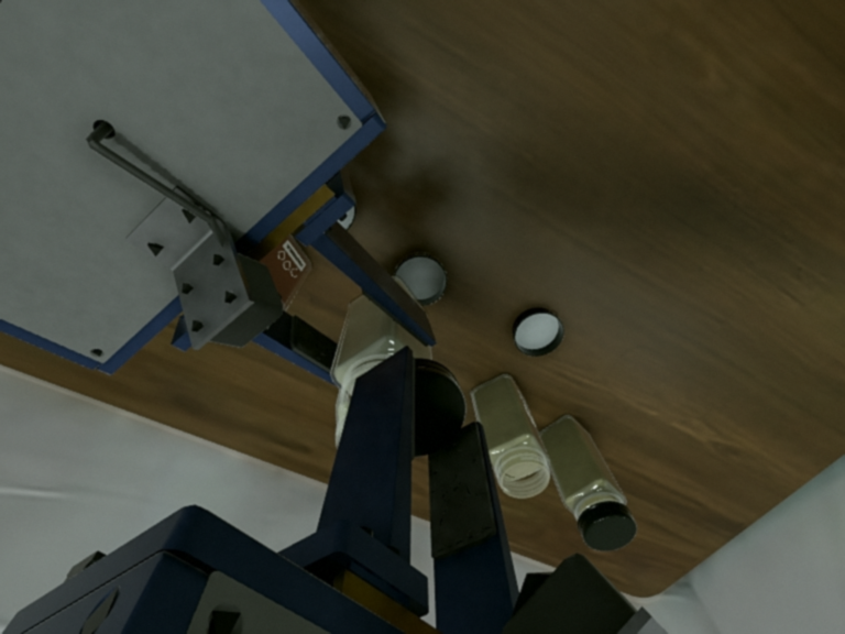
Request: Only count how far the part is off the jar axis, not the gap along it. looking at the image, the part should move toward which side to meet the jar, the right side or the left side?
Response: the left side

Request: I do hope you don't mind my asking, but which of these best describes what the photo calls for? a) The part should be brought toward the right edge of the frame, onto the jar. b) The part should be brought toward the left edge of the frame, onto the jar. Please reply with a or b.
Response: b

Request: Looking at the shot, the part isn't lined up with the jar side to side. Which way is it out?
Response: Right

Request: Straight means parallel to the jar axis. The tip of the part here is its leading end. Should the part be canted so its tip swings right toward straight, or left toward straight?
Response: Right

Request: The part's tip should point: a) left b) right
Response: b

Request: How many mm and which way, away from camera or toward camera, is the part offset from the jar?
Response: 6.9 mm toward the camera.

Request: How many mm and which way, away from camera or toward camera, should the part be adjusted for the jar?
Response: 6.9 mm away from the camera.

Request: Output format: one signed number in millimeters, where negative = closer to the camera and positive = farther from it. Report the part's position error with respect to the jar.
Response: -6.9

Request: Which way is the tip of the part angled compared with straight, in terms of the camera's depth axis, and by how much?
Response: Away from the camera, 6°
